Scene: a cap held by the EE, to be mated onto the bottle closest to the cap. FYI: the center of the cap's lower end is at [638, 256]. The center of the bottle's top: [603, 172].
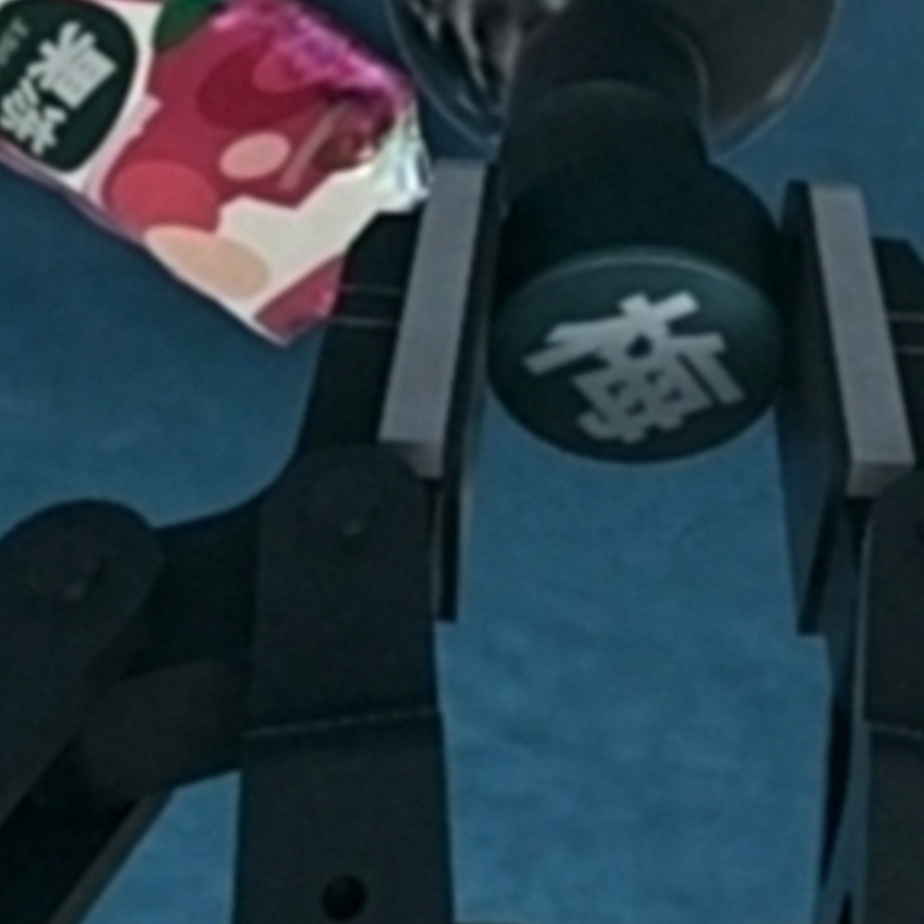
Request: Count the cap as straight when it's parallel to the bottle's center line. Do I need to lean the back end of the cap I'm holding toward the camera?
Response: Yes.
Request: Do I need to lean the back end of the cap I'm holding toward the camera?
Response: Yes.
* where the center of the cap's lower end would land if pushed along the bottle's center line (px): [639, 176]
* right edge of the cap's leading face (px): [780, 259]
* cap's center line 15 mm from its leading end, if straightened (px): [636, 356]
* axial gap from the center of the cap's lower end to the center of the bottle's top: 14.3 mm
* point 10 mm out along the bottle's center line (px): [600, 227]
